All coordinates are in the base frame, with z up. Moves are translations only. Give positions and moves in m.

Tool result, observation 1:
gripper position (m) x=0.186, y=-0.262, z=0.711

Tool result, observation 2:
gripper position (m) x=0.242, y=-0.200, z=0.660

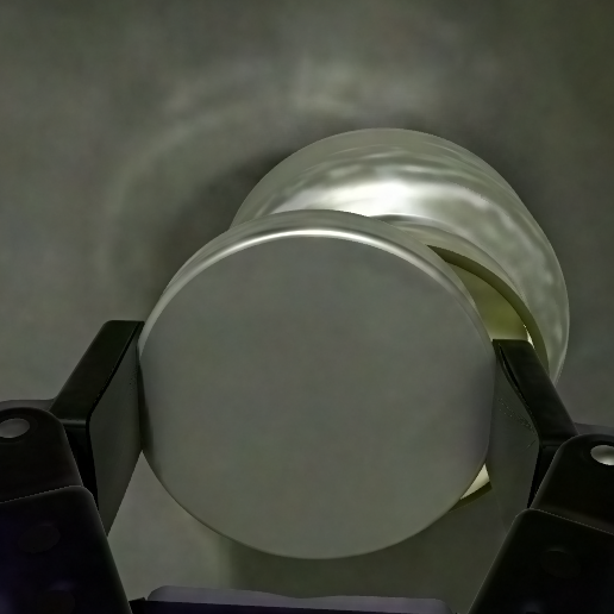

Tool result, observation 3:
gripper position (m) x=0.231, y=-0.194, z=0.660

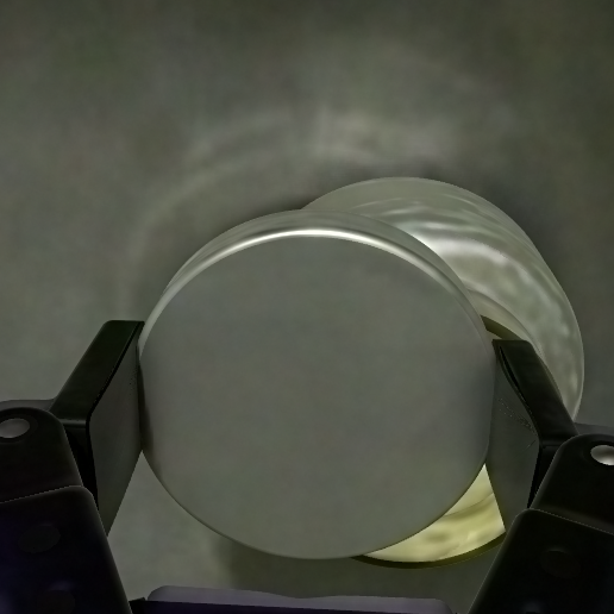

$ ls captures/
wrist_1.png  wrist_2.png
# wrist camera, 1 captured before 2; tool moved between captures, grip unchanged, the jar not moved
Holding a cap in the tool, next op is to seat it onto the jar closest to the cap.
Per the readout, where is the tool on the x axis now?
0.231
